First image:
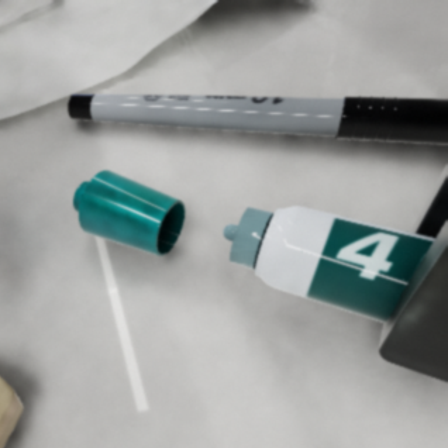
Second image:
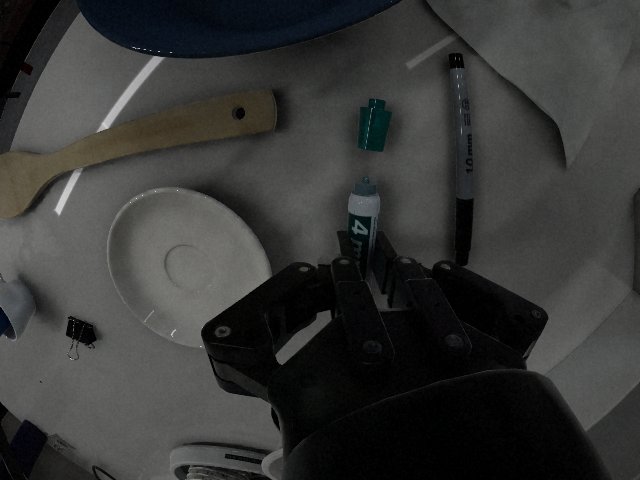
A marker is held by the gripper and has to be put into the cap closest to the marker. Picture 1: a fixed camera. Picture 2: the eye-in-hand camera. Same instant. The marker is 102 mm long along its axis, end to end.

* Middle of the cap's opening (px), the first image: (171, 228)
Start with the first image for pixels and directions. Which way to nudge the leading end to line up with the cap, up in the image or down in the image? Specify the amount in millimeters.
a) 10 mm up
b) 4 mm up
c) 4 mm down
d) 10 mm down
c
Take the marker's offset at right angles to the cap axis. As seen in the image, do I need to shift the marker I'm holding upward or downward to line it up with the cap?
downward
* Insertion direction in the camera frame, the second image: [0.12, -0.91, -0.40]
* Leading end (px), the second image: (366, 176)
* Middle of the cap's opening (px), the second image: (370, 149)
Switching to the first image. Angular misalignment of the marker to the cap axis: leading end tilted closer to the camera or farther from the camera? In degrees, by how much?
5° closer
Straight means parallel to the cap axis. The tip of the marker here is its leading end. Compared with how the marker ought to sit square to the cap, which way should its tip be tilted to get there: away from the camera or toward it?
Away from the camera
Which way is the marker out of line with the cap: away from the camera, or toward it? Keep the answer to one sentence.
It is out of line toward the camera.
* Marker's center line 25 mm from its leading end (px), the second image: (363, 219)
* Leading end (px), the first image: (223, 230)
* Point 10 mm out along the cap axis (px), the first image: (208, 242)
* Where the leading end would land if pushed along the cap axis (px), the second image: (370, 150)
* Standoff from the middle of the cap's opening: 14 mm
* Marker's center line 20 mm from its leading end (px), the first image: (320, 257)
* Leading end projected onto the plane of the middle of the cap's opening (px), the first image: (167, 211)
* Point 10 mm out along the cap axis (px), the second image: (367, 167)
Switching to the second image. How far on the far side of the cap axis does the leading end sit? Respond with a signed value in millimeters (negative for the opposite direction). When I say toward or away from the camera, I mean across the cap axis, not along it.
-7
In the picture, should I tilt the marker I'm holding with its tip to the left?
No
